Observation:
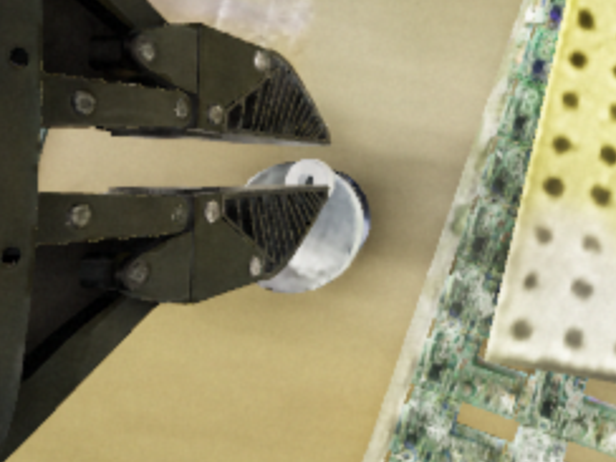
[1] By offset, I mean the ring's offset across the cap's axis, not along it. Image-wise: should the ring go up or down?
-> Down

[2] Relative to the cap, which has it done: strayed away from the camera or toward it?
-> toward
